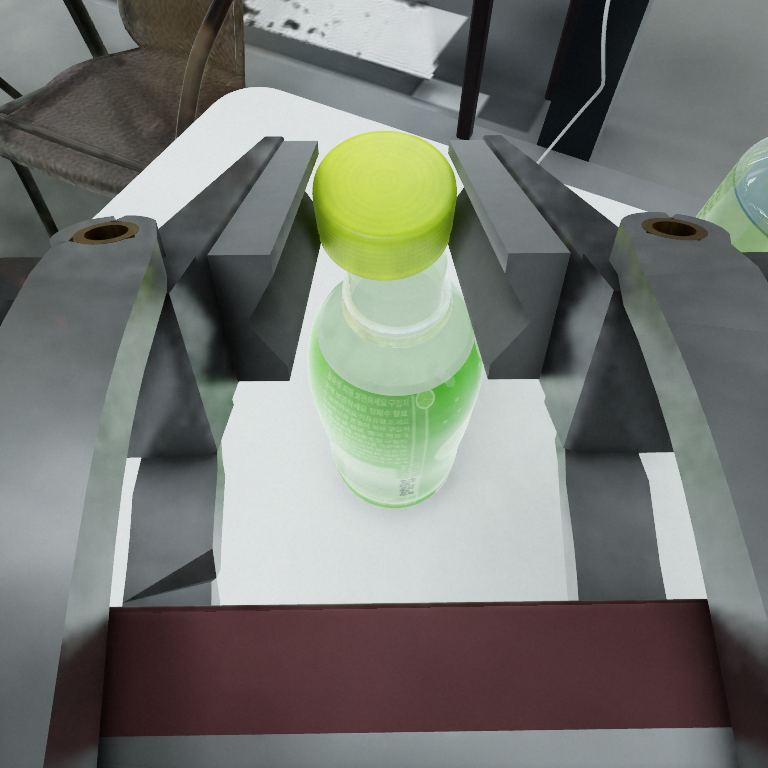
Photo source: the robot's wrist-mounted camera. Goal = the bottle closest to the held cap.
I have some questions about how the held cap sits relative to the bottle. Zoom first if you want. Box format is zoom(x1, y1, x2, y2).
zoom(250, 140, 500, 390)
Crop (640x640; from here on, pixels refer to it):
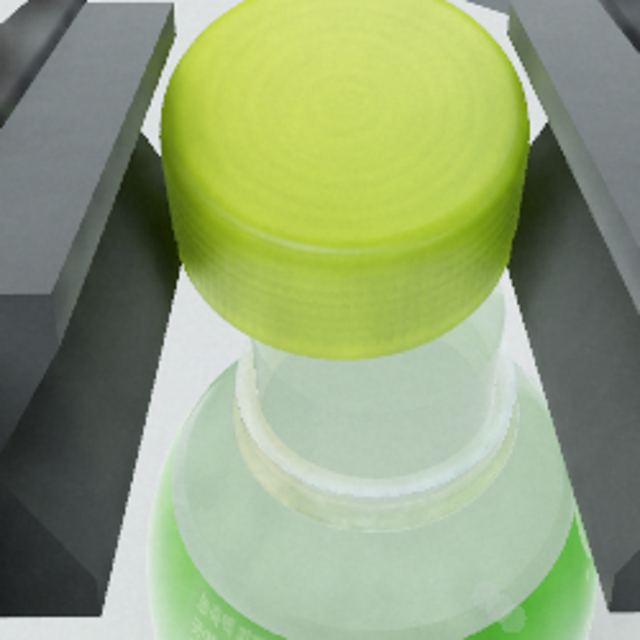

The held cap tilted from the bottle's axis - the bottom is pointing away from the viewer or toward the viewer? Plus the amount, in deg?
Away, 5 degrees

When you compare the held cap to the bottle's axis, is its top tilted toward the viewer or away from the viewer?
Toward

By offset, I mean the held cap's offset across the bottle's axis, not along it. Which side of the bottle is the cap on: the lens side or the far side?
the lens side
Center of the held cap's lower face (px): x=344, y=214
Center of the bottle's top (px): x=376, y=307
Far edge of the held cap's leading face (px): x=346, y=81
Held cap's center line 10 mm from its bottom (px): x=344, y=132
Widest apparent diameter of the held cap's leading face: 344 px
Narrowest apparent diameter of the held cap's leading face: 277 px
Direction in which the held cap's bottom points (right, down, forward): [0.00, 0.36, 0.93]
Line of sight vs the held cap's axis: 40 degrees
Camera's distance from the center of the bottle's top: 12.8 cm

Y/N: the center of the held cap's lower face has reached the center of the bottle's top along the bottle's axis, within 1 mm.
No
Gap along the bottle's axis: 14.2 mm
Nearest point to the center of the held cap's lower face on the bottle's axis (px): x=378, y=200
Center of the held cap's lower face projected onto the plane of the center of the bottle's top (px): x=346, y=321
